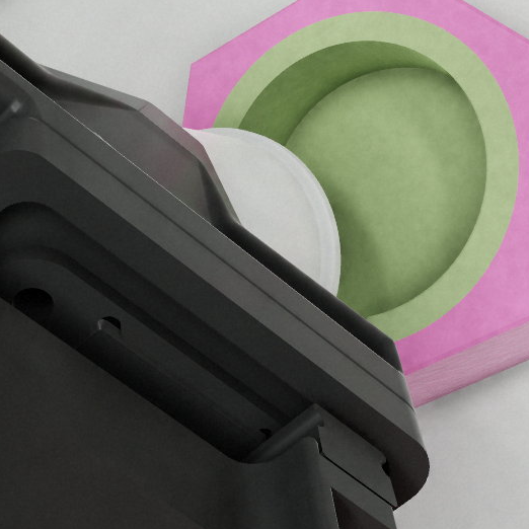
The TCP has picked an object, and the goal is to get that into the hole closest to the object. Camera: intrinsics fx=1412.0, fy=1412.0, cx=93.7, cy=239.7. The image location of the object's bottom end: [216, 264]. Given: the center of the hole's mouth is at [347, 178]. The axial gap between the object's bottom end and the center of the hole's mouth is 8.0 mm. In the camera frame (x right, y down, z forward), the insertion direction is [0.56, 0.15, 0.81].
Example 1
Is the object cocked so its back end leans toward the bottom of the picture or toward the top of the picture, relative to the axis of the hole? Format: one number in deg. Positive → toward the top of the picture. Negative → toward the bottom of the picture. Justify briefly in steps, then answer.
Leading end at [216, 264]
10 mm back along its center line: [186, 260]
If it were straight, that would be at [186, 256]
The difference has a component of 4.1 px toward the bottom of the picture
At about 6.17 px/mm, that's 4.1 / 6.17 = 0.7 mm
Its back end leans asin(0.7 / 10) = 4° that way, so its leading end points toward the top of the picture
So: -4

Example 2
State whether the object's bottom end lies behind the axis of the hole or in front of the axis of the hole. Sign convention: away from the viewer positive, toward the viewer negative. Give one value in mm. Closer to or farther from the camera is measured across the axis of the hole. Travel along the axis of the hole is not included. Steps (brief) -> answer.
Leading end at [216, 264], hole at [347, 178]
Gap along the axis ≈ 8.0 mm
Pushed straight in, it lands at [239, 271]
Its miss has a component of 69.2 px away from the viewer
Scale that way ≈ 5.26 px/mm
Offset = 69.2 / 5.26 = 13.2 mm
So: 13.2

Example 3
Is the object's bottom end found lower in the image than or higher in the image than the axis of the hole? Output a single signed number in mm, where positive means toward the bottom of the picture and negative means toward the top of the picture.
20.9
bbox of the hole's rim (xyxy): [224, 40, 486, 319]
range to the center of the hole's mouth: 23.8 cm
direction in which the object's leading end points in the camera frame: [0.57, 0.08, 0.82]
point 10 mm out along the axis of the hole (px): [321, 166]
